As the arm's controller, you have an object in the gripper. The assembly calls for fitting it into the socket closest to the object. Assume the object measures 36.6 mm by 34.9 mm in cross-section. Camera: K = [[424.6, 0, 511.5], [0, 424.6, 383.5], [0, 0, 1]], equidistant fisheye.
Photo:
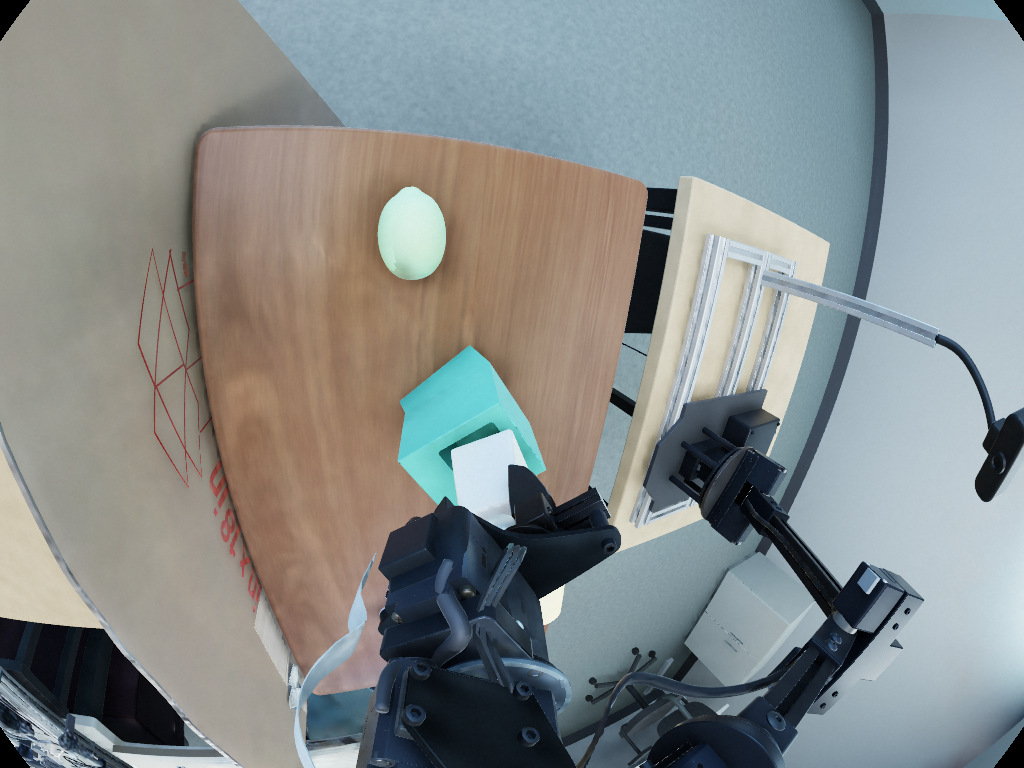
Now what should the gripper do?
Swing the object's tail end 2° right, pivoting on its leading end. Roll it 10° counterclockwise, as seen from its tail end. Move the object 5.6 mm left and 0.7 mm away from the camera. Then guide it straight in.
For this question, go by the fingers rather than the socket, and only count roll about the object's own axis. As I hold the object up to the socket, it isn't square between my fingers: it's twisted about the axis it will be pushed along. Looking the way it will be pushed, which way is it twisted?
Clockwise
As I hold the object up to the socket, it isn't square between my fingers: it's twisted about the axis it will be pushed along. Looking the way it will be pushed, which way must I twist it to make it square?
Counterclockwise
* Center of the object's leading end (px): [491, 462]
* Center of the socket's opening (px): [480, 458]
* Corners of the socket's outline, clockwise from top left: [437, 452], [492, 420], [523, 463], [470, 492]
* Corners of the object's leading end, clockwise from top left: [449, 449], [511, 427], [530, 474], [473, 493]
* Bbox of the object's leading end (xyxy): [449, 427, 530, 493]
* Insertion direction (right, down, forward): [-0.14, -0.42, 0.90]
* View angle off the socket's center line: 35°
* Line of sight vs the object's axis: 35°
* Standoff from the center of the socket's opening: 6.2 mm
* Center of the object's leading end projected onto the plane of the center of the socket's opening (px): [490, 456]
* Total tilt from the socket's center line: 2°
